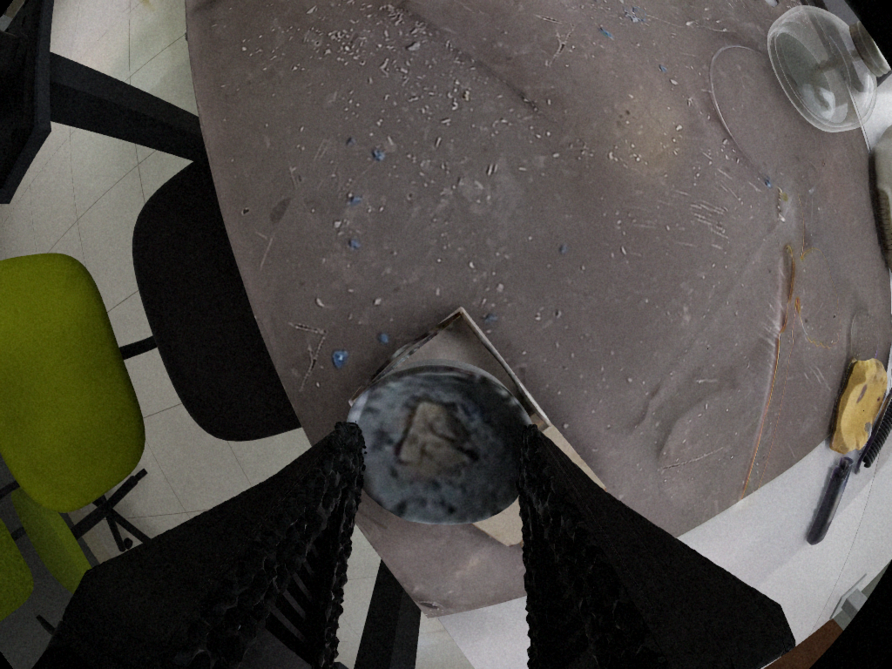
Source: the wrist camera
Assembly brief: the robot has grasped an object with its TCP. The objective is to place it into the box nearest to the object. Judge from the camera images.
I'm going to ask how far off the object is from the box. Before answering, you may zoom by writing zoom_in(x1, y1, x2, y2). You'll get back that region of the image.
zoom_in(300, 180, 650, 530)
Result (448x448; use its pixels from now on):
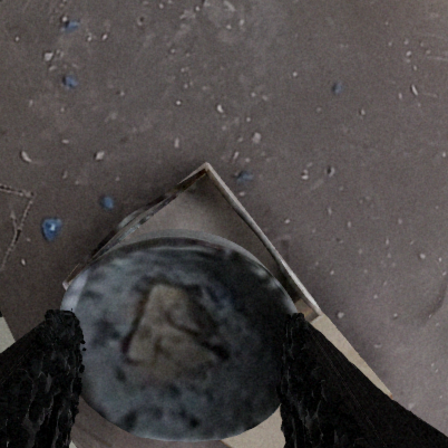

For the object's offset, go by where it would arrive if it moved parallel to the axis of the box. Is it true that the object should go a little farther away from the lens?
Yes

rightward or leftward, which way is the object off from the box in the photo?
leftward

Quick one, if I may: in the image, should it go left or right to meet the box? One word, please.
right

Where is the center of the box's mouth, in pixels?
(193, 303)

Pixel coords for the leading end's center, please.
(179, 327)

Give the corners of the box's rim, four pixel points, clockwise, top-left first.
(64, 284), (207, 172), (320, 317), (181, 410)

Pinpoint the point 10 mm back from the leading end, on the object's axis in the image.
(177, 348)

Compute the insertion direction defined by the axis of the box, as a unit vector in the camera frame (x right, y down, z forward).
[0.03, -0.19, 0.98]

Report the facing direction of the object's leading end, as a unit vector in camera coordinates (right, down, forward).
[0.02, -0.20, 0.98]

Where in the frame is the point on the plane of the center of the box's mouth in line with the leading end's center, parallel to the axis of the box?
(183, 294)
